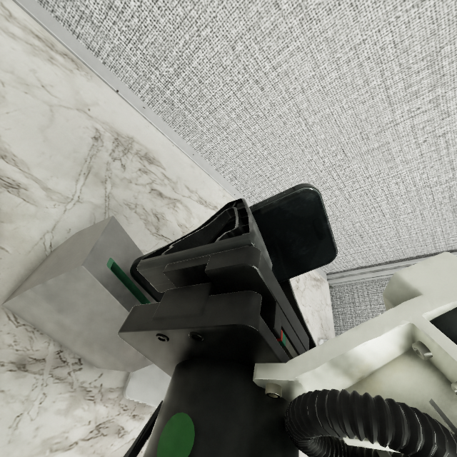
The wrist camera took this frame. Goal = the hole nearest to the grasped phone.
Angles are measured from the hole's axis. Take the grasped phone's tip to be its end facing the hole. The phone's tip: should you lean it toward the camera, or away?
toward
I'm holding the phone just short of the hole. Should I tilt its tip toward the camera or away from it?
Toward the camera.
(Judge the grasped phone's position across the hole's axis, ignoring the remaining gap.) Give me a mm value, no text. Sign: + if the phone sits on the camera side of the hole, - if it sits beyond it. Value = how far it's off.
-10.4
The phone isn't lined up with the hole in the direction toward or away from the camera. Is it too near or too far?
Too far
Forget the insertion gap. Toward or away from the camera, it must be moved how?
Toward the camera
